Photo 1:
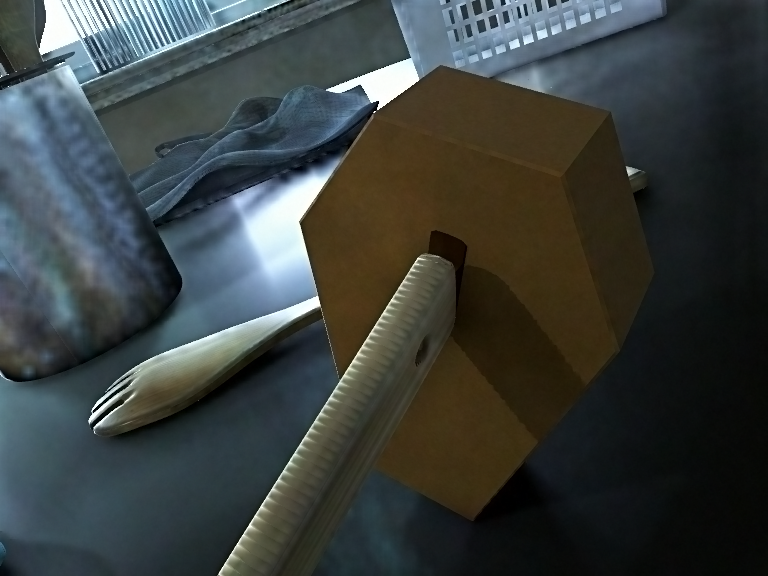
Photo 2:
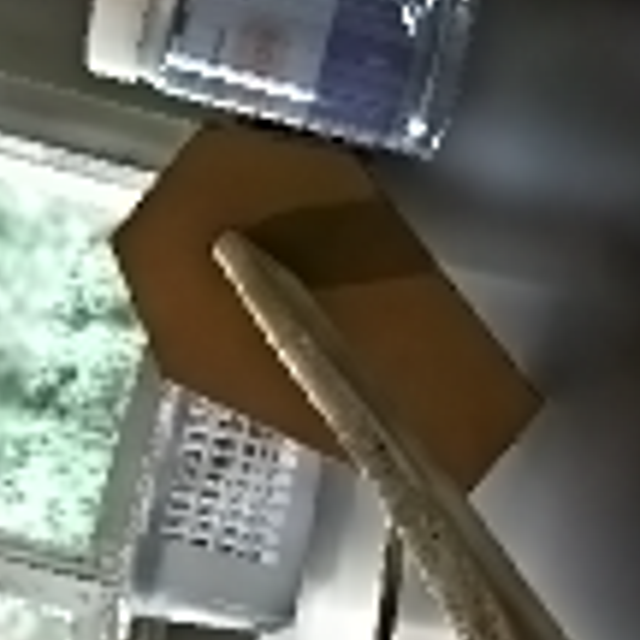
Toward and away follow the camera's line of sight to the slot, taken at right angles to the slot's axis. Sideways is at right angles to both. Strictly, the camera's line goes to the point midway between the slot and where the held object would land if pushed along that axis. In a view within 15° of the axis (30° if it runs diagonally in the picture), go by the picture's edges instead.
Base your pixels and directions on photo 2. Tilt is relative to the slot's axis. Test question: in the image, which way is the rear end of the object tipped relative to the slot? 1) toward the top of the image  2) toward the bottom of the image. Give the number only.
2
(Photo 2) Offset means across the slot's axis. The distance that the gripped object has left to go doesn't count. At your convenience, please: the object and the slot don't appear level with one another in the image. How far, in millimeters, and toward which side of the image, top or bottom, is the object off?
Toward the top, 1.8 mm
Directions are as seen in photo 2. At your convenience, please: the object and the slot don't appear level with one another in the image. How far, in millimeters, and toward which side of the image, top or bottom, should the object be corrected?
Toward the bottom, 1.8 mm
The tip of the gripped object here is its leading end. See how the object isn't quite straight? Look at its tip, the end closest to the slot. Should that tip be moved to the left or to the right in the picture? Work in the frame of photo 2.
Right
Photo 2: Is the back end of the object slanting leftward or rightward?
It slants rightward.
